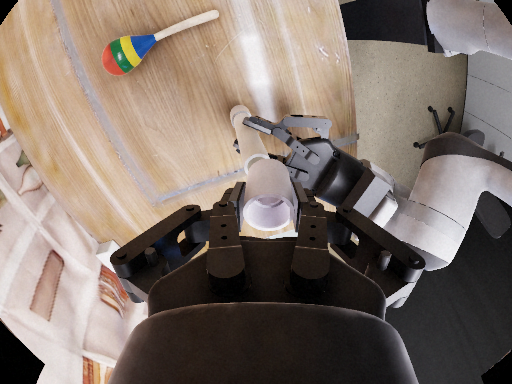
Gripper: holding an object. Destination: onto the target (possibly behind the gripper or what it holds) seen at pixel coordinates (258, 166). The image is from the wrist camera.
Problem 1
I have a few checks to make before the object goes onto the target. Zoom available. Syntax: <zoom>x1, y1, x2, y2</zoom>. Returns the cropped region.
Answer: <zoom>210, 130, 330, 250</zoom>
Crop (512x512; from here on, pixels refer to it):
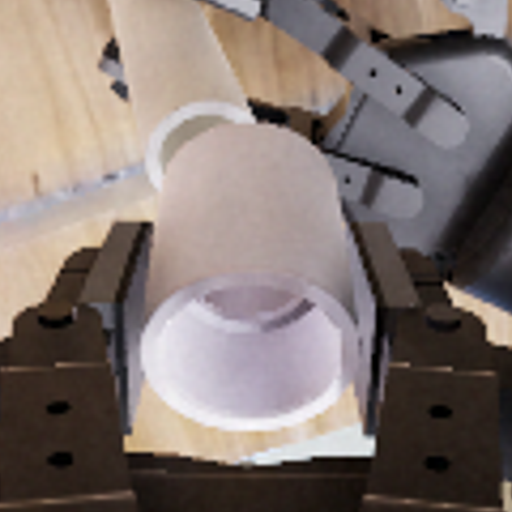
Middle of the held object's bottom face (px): (248, 198)
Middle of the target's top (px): (205, 156)
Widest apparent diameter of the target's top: 122 px
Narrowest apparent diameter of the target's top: 102 px
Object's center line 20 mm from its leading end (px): (249, 262)
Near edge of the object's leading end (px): (223, 123)
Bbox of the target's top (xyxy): [145, 102, 264, 207]
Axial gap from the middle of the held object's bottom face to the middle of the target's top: 29.3 mm
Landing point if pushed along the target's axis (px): (221, 126)

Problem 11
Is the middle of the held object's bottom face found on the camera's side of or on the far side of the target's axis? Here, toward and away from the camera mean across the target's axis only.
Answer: Camera's side

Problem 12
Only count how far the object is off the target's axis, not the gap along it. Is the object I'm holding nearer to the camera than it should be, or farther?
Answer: It's nearer than it should be.

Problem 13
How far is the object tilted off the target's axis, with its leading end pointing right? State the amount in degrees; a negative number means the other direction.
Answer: +11

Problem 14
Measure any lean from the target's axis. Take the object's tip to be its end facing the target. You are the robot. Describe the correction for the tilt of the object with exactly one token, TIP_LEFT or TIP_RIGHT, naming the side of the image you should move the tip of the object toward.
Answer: TIP_LEFT

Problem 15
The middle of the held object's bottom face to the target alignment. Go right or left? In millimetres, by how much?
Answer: 5.4 mm left
